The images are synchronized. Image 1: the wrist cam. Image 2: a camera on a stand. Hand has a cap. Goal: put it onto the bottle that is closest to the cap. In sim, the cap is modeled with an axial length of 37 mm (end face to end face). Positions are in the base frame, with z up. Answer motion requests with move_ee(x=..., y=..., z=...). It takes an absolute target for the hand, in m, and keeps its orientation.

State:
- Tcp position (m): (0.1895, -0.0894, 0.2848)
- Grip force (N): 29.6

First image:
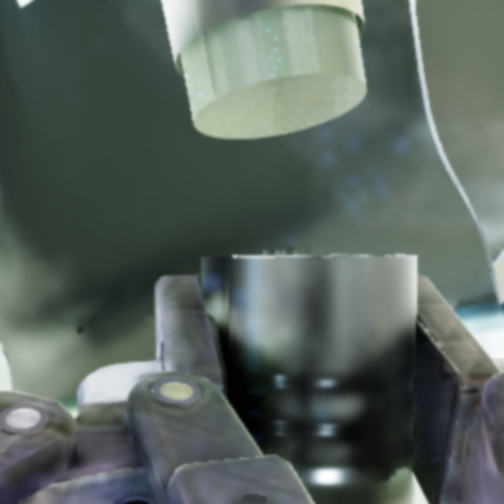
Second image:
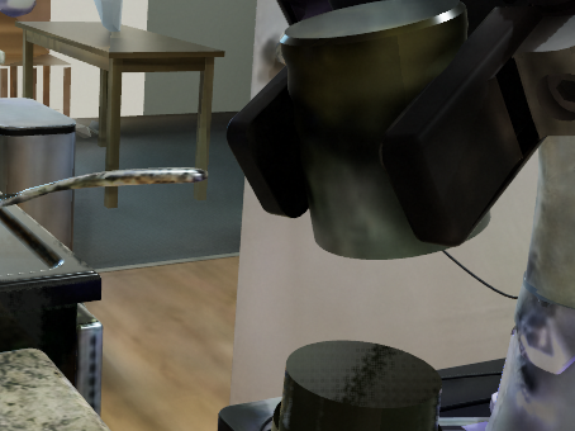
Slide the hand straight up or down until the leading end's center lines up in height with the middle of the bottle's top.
move_ee(x=0.1895, y=-0.0894, z=0.2589)

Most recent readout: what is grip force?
29.6 N

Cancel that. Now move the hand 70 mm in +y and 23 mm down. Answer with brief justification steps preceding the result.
Now at (0.1895, -0.0894, 0.2848)
Move by (0.0000, 0.0700, -0.0230)
x: 0.1895 + 0.0000 = 0.1895
y: -0.0894 + 0.0700 = -0.0194
z: 0.2848 - 0.0230 = 0.2618
Answer: move_ee(x=0.1895, y=-0.0194, z=0.2618)
